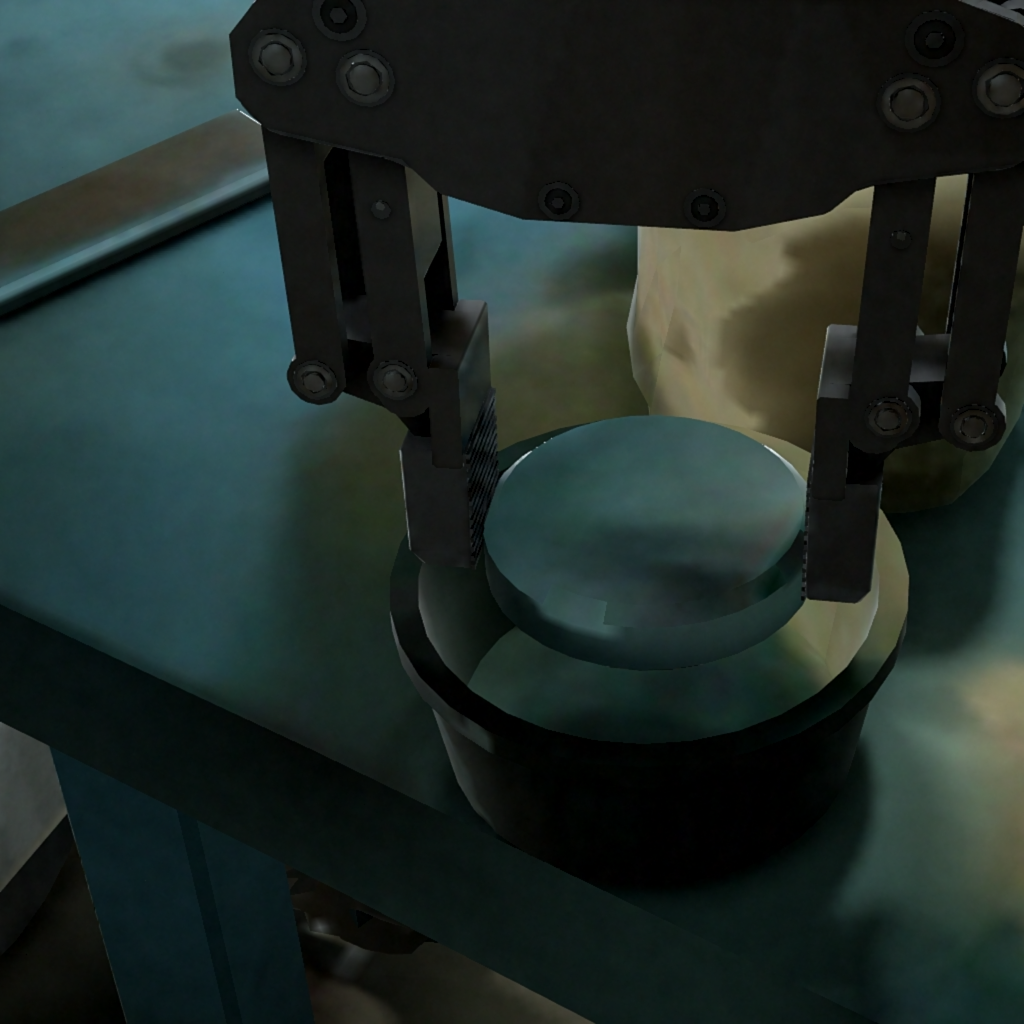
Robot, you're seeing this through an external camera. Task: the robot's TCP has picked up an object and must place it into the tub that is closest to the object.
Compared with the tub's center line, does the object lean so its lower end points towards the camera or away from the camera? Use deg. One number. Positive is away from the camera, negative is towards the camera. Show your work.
If it were straight, the object would be seen about 48° from end-on
It's seen about 50° from end-on
Its upper end leans 50 - 48 = 2° away from the camera, so its lower end points towards the camera
Final answer: -2
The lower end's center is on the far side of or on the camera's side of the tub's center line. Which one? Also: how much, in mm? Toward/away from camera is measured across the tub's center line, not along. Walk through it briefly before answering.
Lower end at (650, 569), tub at (646, 576)
Gap along the axis ≈ 8.2 mm
Pushed straight in, it lands at (651, 614)
Its miss has a component of 38.3 px towards the camera
Scale that way ≈ 4.92 px/mm
Offset = 38.3 / 4.92 = 7.8 mm
Final answer: camera's side, 7.8 mm
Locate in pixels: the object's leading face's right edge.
(811, 566)
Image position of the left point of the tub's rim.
(417, 581)
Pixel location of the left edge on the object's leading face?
(490, 572)
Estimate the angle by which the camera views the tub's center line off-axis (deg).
48 degrees
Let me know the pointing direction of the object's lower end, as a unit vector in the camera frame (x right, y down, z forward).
[0.05, 0.78, 0.62]
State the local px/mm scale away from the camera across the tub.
4.8
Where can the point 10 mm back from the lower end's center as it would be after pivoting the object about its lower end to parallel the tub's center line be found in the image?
(649, 512)
